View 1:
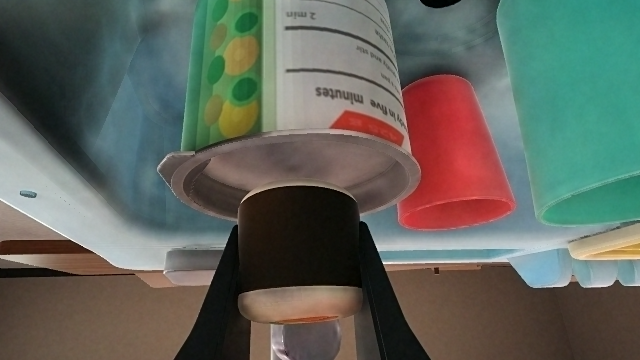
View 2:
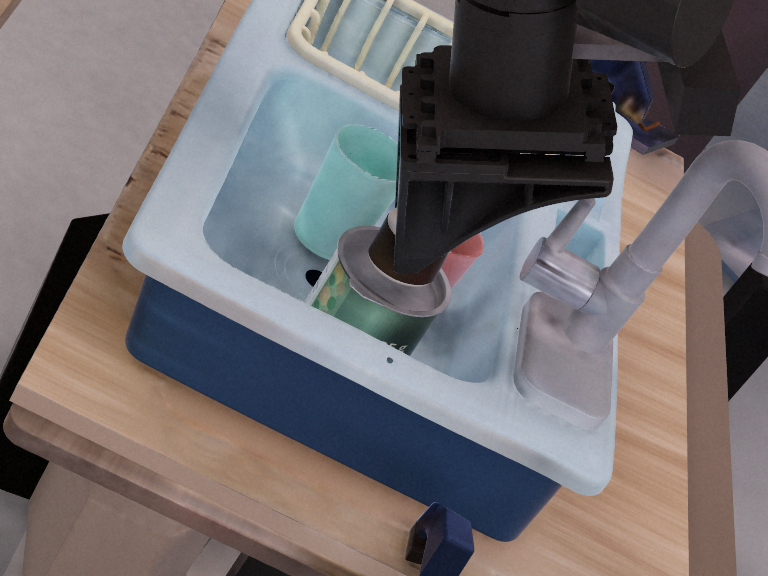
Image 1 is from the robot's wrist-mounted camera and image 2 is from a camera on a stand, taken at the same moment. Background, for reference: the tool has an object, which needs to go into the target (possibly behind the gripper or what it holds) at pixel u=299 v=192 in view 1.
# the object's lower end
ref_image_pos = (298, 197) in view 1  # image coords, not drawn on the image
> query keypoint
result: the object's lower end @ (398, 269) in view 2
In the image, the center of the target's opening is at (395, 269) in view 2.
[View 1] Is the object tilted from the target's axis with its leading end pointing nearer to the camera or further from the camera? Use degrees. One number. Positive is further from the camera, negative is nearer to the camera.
+3
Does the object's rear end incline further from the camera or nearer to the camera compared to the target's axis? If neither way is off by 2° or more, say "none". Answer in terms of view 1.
nearer
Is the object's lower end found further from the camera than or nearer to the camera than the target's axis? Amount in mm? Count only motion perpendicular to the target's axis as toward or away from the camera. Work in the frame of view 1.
1.7 mm further
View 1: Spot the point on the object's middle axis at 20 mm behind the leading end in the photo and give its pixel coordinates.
(301, 268)
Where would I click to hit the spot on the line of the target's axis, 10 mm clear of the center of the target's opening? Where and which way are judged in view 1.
(300, 227)
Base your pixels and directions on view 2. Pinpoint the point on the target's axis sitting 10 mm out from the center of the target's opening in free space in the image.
(403, 256)
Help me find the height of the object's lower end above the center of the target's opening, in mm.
0.9
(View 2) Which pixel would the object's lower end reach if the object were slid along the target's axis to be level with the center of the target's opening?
(397, 270)
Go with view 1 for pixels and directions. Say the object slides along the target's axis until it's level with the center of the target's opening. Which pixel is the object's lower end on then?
(298, 194)
